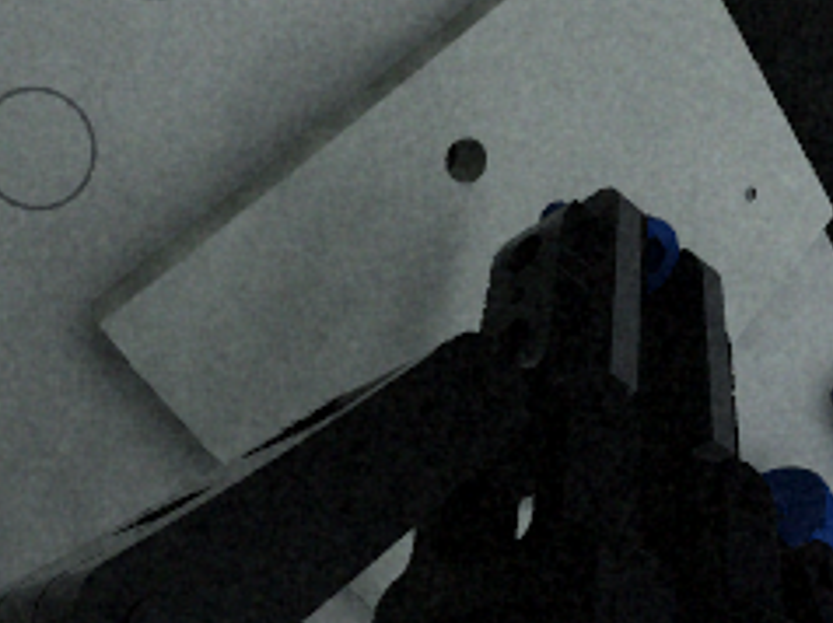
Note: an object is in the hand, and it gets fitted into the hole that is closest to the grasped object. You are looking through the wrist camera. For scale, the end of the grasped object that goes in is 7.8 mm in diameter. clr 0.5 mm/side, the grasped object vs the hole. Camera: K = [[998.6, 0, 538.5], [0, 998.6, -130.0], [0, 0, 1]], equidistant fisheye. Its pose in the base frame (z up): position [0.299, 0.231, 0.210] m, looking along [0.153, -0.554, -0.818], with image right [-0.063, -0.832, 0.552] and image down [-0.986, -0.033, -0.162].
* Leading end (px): (556, 221)
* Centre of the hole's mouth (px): (466, 160)
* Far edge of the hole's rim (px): (486, 164)
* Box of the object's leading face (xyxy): [537, 200, 574, 242]
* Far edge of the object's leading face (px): (574, 224)
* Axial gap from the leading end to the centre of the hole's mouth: 25 mm
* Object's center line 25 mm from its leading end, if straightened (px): (647, 240)

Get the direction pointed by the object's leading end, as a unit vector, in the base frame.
[0.08, -0.05, -1.00]

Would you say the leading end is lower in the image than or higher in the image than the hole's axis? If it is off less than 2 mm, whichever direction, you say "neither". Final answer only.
Lower

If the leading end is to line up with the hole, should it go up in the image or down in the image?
Up

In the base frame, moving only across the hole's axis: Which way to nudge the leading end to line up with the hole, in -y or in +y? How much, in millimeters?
+y, 3 mm

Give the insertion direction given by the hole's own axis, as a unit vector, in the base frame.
[0.00, 0.00, -1.00]

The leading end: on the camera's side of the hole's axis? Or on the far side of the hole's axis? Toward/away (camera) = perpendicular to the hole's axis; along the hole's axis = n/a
Far side

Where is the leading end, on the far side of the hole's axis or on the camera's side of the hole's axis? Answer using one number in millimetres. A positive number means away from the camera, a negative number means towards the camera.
6

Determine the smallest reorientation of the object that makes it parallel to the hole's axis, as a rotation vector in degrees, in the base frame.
[3, 5, 0]

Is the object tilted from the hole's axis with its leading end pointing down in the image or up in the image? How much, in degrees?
Up, 5°

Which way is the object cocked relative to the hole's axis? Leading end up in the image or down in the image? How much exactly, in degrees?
Up, 5°
